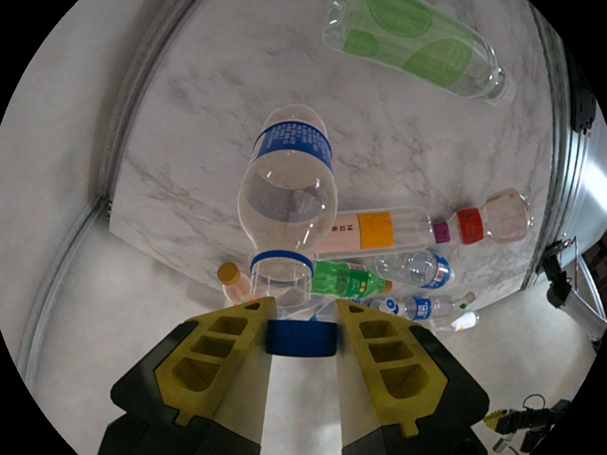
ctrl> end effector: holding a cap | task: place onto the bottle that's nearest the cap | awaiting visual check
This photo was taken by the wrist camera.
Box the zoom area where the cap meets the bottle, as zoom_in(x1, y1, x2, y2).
zoom_in(240, 240, 410, 410)
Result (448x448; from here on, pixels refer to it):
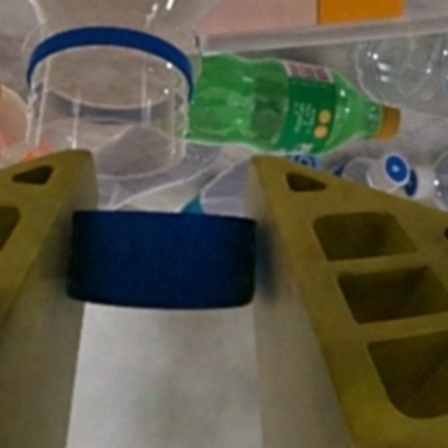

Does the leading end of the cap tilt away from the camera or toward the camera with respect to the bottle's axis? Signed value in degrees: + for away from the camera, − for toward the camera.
-11

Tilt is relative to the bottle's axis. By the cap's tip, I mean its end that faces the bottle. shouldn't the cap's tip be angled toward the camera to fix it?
no

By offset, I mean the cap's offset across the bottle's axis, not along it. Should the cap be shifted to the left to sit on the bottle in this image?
Yes

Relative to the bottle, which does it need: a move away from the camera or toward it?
away

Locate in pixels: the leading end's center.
x=160, y=220

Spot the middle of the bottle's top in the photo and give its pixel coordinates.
x=105, y=152

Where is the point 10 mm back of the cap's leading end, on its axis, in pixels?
x=158, y=286

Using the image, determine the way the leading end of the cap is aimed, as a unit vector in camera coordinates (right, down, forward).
[0.04, -0.87, 0.50]

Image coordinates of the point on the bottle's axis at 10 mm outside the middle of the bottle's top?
x=100, y=212

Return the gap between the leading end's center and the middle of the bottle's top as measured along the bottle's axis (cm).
1.10 cm

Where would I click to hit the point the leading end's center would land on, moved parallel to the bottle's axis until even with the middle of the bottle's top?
x=163, y=153
